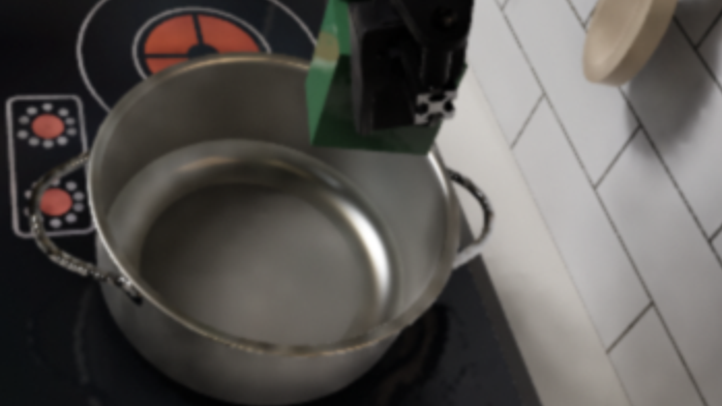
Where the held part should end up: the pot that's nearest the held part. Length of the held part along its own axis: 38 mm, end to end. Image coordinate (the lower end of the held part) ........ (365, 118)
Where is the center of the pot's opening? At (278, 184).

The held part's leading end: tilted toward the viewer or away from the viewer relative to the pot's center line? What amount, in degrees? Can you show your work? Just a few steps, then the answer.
If it were straight, the held part would be seen about 45° from end-on
It's seen about 46° from end-on
Its tail end leans 46 - 45 = 1° away from the viewer, so its leading end points toward the viewer
So: 1° toward
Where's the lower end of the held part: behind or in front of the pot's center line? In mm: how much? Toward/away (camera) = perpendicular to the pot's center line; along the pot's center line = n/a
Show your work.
Leading end at (365, 118), pot at (278, 184)
Gap along the axis ≈ 28.7 mm
Pushed straight in, it lands at (342, 176)
Its miss has a component of 29.2 px away from the viewer
Scale that way ≈ 2.33 px/mm
Offset = 29.2 / 2.33 = 12.5 mm
So: 12.5 mm behind
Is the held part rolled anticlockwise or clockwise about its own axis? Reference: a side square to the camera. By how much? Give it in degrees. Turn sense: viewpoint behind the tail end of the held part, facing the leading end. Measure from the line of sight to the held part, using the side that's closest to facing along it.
21° anticlockwise
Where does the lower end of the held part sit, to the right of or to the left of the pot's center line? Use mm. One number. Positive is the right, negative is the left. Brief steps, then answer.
Leading end at (365, 118), pot at (278, 184)
Gap along the axis ≈ 28.7 mm
Pushed straight in, it lands at (342, 176)
Its miss has a component of 57.9 px to the right
Scale that way ≈ 3.07 px/mm
Offset = 57.9 / 3.07 = 18.9 mm
So: 18.9
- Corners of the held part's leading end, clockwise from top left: (305, 83), (415, 93), (428, 155), (310, 146)
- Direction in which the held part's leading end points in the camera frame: [-0.17, 0.67, 0.72]
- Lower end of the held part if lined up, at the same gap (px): (297, 125)
